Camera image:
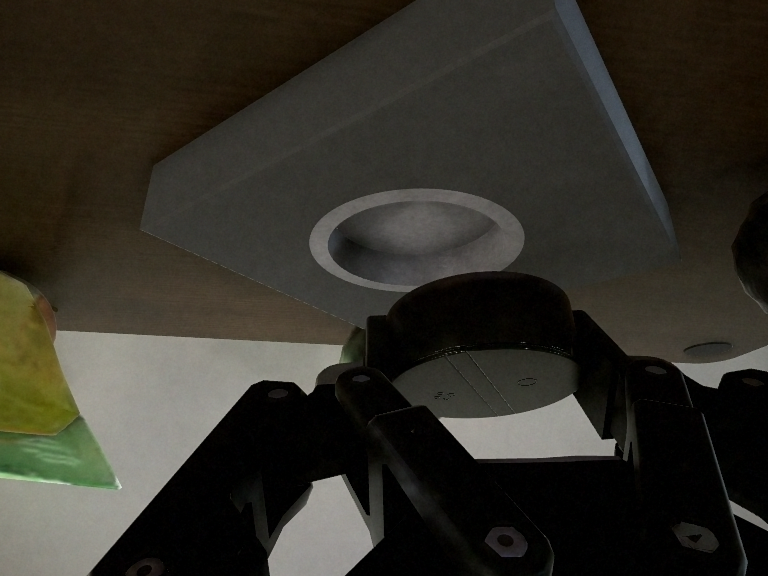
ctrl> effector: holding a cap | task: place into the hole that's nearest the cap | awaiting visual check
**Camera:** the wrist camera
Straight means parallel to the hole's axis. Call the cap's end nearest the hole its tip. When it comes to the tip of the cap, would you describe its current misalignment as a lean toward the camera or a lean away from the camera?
Away

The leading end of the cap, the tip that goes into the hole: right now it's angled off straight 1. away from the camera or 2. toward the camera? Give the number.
1

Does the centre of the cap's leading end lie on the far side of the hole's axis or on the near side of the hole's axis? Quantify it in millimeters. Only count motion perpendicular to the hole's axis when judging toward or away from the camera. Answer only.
Near side, 0.7 mm

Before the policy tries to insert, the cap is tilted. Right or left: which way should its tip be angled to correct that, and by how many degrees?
Right, 2.4 degrees

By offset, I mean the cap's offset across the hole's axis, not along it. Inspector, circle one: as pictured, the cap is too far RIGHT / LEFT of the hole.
Right

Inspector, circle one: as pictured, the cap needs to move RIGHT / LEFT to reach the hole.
Left

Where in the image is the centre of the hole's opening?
(415, 249)

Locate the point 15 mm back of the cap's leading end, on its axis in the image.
(481, 365)

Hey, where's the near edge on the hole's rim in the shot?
(408, 201)

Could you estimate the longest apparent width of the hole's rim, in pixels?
177 px

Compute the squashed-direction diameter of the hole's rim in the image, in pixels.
85 px

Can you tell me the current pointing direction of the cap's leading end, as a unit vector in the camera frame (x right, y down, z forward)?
[-0.02, -0.86, 0.52]

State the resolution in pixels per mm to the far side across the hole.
1.4

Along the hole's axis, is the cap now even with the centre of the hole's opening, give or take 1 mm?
No

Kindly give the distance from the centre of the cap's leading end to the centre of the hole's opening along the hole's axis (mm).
25.8 mm

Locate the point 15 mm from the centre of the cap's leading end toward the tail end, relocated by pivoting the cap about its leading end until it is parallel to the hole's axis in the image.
(479, 367)

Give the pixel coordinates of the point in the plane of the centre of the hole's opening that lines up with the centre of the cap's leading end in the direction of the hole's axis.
(470, 245)

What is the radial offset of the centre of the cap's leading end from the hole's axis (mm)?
18.0 mm
